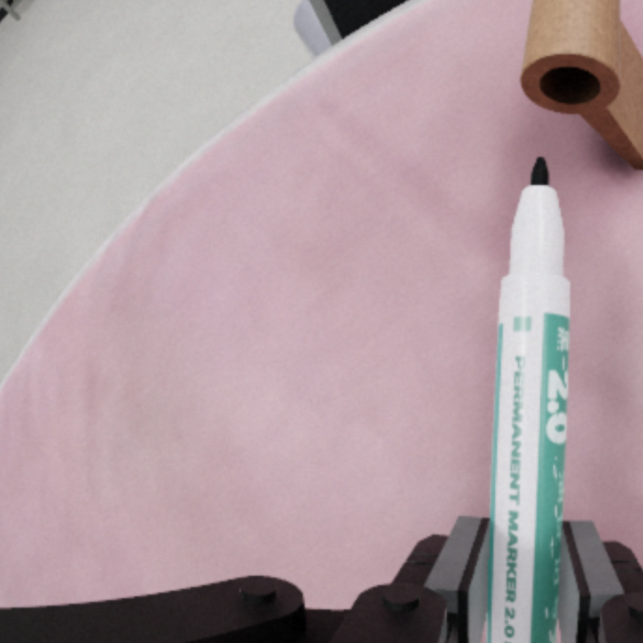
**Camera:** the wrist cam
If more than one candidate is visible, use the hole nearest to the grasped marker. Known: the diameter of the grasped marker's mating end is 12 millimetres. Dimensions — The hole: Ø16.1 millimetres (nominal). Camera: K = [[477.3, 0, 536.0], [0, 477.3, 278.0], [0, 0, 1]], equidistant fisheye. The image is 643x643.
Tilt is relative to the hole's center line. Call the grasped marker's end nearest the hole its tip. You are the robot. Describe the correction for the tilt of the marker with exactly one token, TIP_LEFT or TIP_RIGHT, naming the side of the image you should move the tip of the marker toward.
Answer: TIP_RIGHT
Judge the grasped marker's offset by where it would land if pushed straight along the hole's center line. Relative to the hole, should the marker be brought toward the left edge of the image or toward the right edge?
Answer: It should be brought toward the right edge.
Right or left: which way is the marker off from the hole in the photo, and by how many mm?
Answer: Left, 6 mm
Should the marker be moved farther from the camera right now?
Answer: No
